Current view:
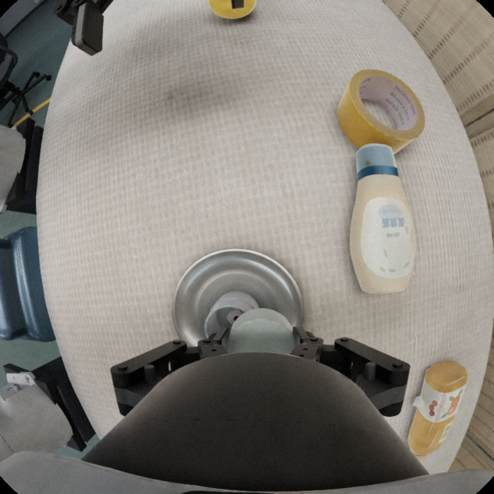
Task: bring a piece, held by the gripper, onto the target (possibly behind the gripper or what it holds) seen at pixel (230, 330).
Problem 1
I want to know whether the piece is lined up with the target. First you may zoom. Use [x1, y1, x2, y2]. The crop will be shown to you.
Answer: [160, 200, 380, 420]
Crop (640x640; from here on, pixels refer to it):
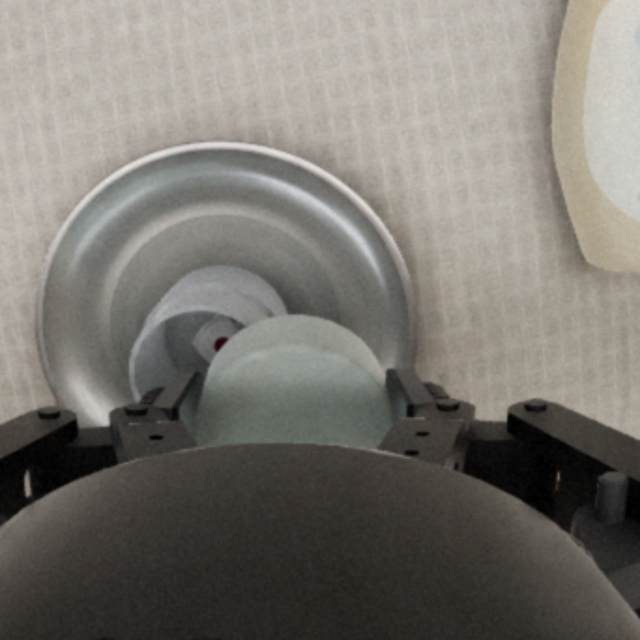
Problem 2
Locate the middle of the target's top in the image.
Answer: (203, 378)
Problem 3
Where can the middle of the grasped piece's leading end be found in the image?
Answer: (294, 397)
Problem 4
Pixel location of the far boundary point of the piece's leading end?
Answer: (275, 468)
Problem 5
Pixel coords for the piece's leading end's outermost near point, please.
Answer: (315, 316)
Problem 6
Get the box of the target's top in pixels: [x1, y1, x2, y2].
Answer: [128, 306, 279, 444]
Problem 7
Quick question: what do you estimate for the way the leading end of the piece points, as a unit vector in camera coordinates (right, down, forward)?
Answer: [0.06, -0.10, 0.99]
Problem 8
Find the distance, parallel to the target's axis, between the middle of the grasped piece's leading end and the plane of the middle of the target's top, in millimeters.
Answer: 4 mm
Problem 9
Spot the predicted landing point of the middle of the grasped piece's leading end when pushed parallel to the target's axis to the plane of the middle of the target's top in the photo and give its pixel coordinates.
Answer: (294, 392)
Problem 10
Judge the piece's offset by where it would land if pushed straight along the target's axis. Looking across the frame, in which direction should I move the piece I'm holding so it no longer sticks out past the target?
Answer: To the left.
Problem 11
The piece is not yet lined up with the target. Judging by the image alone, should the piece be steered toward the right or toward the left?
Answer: Toward the left
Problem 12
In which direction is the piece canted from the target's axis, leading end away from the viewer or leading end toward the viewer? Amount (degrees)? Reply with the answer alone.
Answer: 6° toward
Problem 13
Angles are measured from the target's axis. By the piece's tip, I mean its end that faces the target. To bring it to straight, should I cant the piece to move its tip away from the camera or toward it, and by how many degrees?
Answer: Tip away from the camera, 6°
